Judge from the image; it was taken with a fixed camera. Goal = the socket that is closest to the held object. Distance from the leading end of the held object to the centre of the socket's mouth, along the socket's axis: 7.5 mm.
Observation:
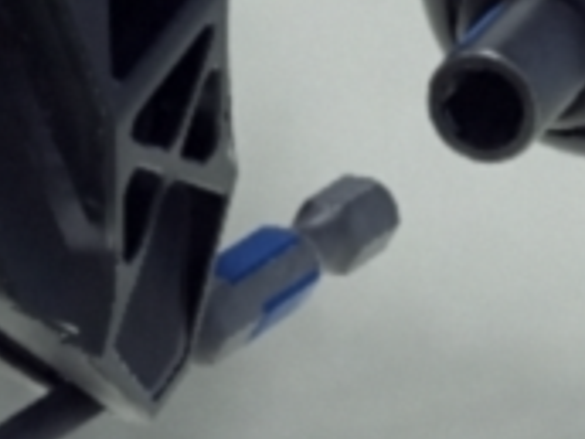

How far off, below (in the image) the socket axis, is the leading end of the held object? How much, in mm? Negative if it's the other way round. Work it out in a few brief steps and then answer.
Leading end at (371, 207), socket at (482, 108)
Gap along the axis ≈ 7.5 mm
Pushed straight in, it lands at (403, 174)
Its miss has a component of 74.2 px toward the bottom of the picture
Scale that way ≈ 11.03 px/mm
Offset = 74.2 / 11.03 = 6.7 mm
Answer: 6.7

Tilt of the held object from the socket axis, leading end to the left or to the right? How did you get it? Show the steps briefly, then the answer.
Leading end at (371, 207)
30 mm back along its center line: (155, 349)
If it were straight, that would be at (232, 354)
The difference has a component of 81.8 px to the left
At about 12.21 px/mm, that's 81.8 / 12.21 = 6.7 mm
Its rear end leans asin(6.7 / 30) = 13° that way, so its leading end points to the right
Answer: Right

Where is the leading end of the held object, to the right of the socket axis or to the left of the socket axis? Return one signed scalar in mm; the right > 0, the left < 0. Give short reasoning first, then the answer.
Leading end at (371, 207), socket at (482, 108)
Gap along the axis ≈ 7.5 mm
Pushed straight in, it lands at (403, 174)
Its miss has a component of 81.7 px to the left
Scale that way ≈ 11.27 px/mm
Offset = 81.7 / 11.27 = 7.2 mm
Answer: -7.2

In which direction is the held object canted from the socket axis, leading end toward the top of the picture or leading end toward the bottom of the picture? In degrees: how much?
2° up

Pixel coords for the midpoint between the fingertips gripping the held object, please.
(115, 388)

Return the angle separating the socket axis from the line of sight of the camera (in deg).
29
